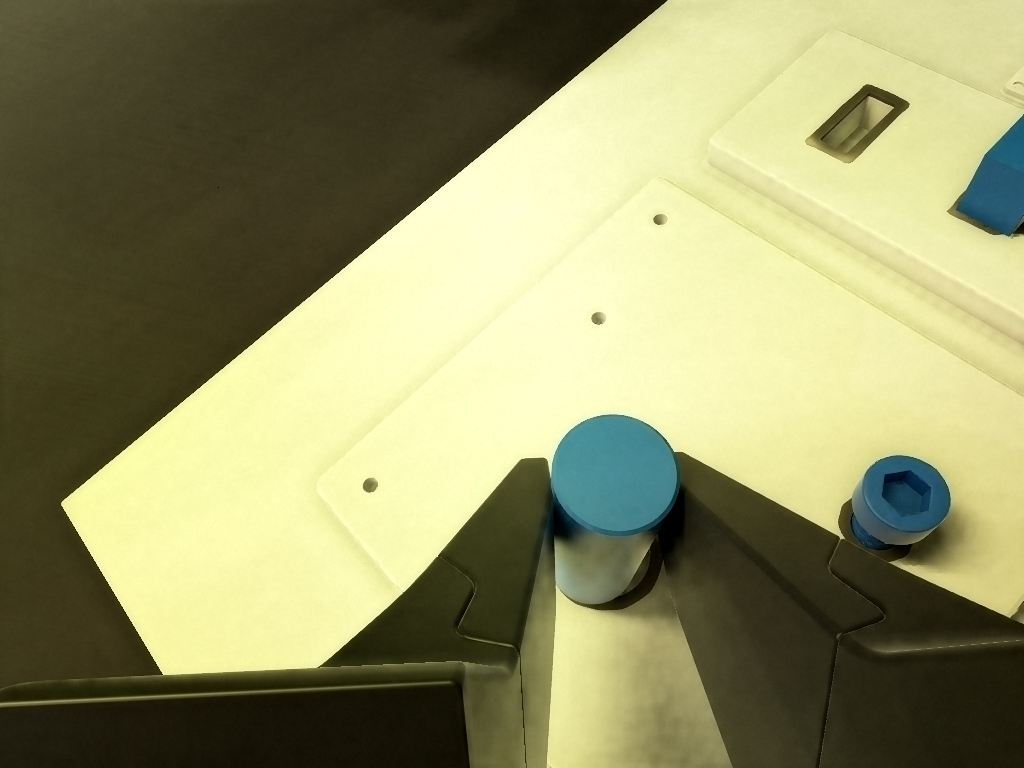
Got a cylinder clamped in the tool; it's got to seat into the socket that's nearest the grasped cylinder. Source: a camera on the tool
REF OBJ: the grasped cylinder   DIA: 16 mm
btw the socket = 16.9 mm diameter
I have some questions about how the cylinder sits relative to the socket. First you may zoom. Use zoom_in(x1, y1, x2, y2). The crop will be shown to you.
zoom_in(430, 450, 660, 680)
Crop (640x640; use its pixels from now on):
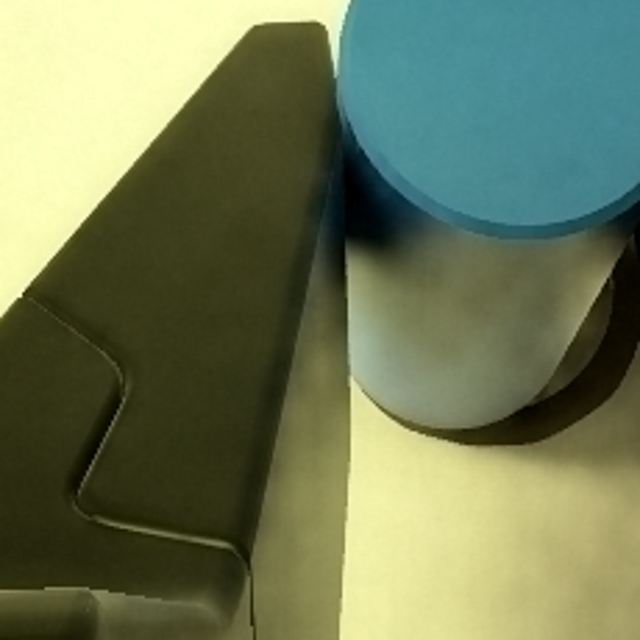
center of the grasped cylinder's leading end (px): [447, 306]
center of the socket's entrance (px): [485, 283]
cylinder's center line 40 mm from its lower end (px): [499, 121]
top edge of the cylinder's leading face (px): [441, 187]
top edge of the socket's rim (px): [478, 161]
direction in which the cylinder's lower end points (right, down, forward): [0.03, 0.44, 0.90]
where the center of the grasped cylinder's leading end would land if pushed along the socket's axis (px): [451, 317]

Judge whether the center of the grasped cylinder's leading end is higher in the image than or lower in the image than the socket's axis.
lower

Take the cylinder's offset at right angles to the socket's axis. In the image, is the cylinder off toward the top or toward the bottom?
Bottom

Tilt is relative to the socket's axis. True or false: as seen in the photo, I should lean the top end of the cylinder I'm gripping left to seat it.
True

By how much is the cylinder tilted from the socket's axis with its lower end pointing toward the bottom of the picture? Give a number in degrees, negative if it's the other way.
-1

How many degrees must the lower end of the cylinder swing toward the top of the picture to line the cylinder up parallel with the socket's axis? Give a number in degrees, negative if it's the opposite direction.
-1

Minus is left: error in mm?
-2.4 mm

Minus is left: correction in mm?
2.4 mm
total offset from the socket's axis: 3.3 mm
